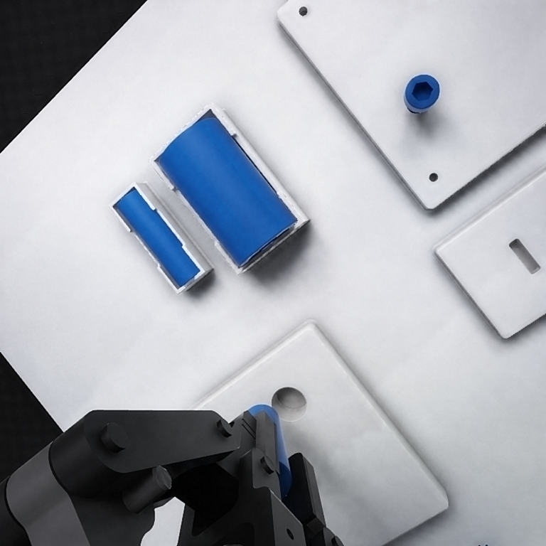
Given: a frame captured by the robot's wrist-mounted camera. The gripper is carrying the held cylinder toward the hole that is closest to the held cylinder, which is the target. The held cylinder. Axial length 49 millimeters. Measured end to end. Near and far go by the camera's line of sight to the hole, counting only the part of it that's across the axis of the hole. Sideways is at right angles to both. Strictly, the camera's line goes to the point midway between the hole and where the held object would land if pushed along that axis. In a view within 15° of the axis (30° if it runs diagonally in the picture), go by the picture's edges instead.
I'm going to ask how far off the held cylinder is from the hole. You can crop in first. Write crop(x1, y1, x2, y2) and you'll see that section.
crop(190, 340, 330, 480)
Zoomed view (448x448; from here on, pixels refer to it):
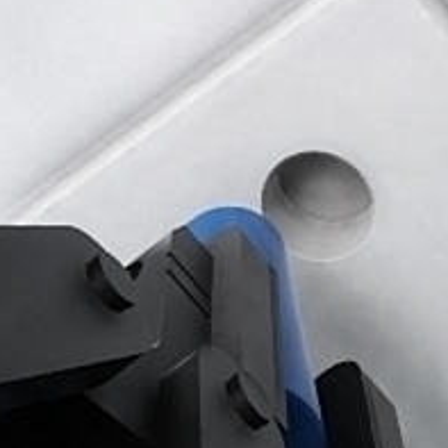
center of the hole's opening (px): [317, 206]
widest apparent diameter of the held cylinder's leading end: 118 px
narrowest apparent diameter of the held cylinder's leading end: 112 px
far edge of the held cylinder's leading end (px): [208, 315]
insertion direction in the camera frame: [0.18, -0.14, 0.97]
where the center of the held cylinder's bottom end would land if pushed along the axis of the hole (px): [254, 202]
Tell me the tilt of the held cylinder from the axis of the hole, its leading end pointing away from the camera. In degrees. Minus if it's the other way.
8
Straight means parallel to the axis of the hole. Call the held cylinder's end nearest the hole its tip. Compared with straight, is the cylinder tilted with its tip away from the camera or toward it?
It's tilted with its tip away from the camera.
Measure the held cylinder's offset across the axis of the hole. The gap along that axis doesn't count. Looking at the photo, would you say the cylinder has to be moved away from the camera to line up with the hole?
No
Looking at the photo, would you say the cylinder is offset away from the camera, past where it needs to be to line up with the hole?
Yes
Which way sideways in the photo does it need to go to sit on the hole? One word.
right
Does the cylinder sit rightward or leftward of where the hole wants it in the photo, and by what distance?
Leftward, 8.7 mm
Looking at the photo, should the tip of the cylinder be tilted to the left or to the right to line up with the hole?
To the right.
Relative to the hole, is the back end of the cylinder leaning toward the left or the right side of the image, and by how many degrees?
Toward the right side, 13 degrees
